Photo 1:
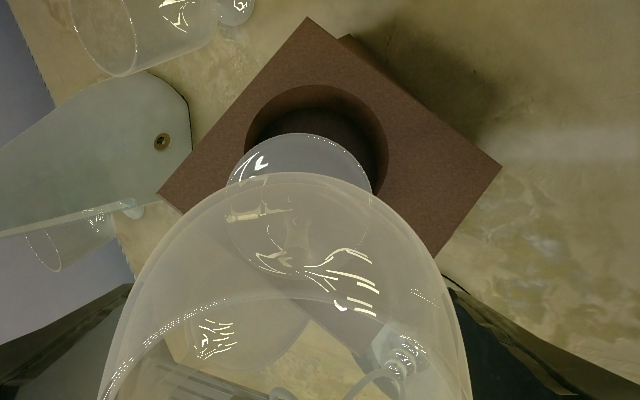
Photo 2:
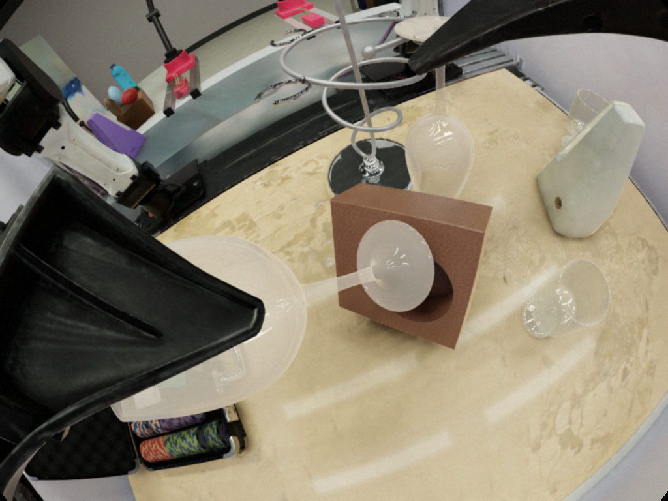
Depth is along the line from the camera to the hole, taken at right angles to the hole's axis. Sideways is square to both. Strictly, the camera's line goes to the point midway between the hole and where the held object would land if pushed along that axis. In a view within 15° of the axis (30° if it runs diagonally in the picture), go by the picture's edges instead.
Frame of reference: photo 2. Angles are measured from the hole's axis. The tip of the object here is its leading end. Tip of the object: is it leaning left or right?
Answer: Right.
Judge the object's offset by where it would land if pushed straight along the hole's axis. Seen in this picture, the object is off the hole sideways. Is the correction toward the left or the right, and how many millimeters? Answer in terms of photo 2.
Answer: Toward the right, 23 mm
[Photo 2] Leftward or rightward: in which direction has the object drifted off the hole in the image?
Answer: Leftward
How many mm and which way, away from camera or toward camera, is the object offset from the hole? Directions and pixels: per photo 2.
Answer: 22 mm toward the camera.
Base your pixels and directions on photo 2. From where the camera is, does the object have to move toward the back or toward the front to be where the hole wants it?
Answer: back
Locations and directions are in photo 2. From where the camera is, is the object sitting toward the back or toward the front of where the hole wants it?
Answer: front
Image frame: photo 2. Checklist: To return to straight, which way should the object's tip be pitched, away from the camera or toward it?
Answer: The tip should be pitched 10° toward the camera.
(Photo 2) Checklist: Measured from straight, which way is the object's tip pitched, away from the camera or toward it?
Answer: The tip is pitched 10° away from the camera.
